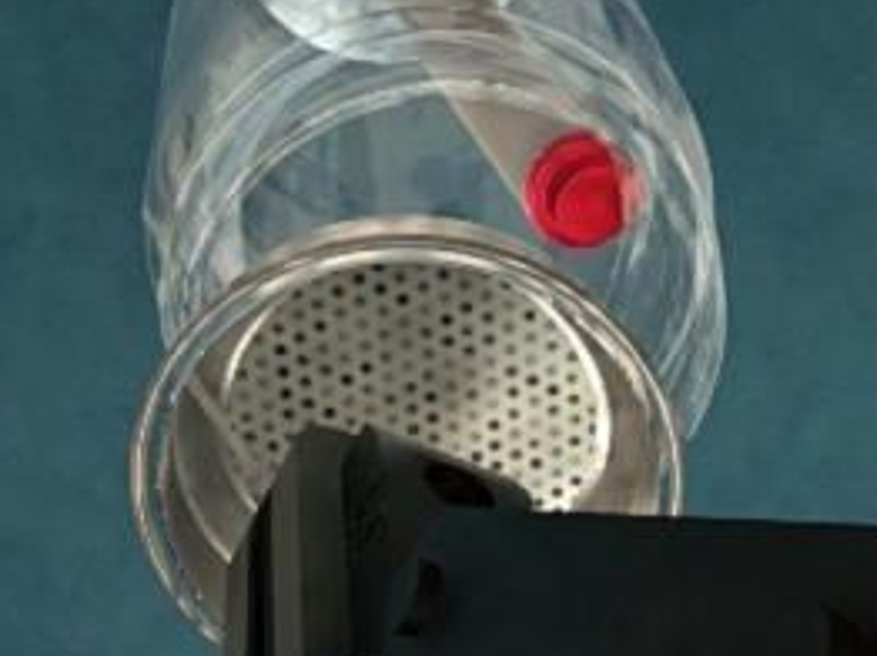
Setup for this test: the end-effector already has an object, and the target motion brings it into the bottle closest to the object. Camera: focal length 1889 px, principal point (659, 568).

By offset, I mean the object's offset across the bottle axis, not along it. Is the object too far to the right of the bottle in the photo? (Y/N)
N
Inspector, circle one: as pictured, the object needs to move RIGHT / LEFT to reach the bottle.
Right
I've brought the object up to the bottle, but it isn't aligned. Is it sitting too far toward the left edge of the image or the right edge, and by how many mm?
The left edge, 5.2 mm
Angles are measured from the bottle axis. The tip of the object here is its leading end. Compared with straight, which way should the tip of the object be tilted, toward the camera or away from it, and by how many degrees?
Toward the camera, 2°
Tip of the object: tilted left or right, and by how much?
Right by 3°
